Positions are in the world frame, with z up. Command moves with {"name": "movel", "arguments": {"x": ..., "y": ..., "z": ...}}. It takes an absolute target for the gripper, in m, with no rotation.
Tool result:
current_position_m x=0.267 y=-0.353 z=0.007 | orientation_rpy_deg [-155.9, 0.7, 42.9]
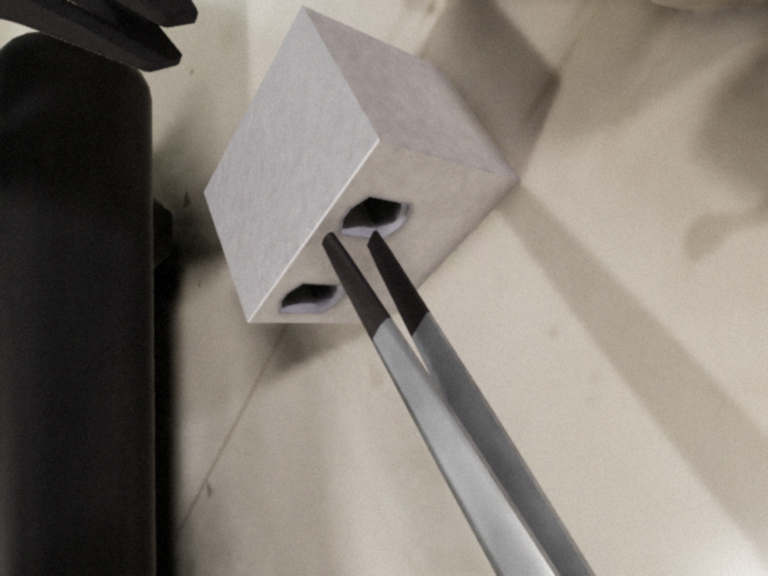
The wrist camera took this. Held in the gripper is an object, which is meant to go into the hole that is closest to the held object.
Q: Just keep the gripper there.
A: {"name": "movel", "arguments": {"x": 0.267, "y": -0.353, "z": 0.007}}
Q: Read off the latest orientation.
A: [-155.9, 0.7, 42.9]
